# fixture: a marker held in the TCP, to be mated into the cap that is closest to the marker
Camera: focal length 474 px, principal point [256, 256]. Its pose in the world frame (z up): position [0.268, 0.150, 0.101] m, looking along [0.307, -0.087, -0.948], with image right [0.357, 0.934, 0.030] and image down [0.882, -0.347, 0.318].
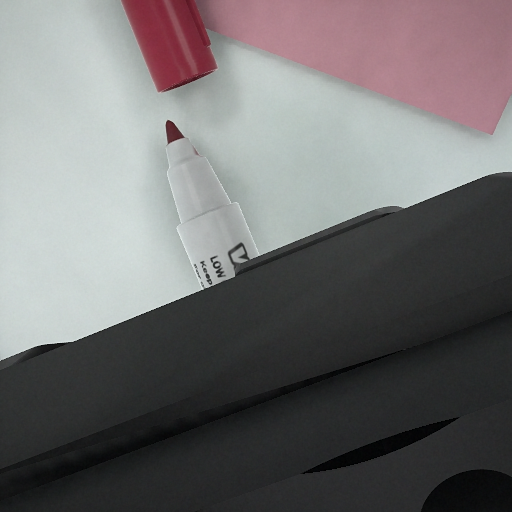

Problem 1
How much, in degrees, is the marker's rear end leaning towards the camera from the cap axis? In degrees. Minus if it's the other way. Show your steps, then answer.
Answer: If it were straight, the marker would be seen about 90° from end-on
It's seen about 74° from end-on
Its rear end leans 90 - 74 = 16° closer to the camera, so its leading end points farther from the camera
So: 16
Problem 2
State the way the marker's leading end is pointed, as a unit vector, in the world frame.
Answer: [-0.97, -0.03, -0.26]
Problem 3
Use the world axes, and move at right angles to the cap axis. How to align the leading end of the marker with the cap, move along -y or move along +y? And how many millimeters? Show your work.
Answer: Move right ≈ 8.2 mm, along [0.00, 0.99, -0.12]
Move farther from the camera ≈ -1.3 mm, along [-0.01, -0.12, -0.99]
y: 8.2 × 0.99 + -1.3 × -0.12 = 8.3 mm
So: +y, 8.3 mm
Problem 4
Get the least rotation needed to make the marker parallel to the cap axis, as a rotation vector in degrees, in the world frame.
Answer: [0, 15, -2]
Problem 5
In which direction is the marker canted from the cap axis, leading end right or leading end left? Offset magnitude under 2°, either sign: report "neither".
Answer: neither
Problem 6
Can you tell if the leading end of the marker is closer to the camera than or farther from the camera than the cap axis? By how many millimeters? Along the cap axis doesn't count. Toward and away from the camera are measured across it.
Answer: Can't tell exactly from this view: somewhere between 11.0 mm closer and 3.0 mm farther. I'd look again from closer, or from another side.
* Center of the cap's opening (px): [188, 81]
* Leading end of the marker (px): [167, 119]
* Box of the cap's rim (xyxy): [161, 70, 214, 92]
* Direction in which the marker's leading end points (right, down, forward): [-0.38, -0.92, -0.05]
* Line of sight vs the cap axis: 87°
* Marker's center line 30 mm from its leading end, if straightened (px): [214, 229]
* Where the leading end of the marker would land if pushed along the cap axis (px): [156, 94]
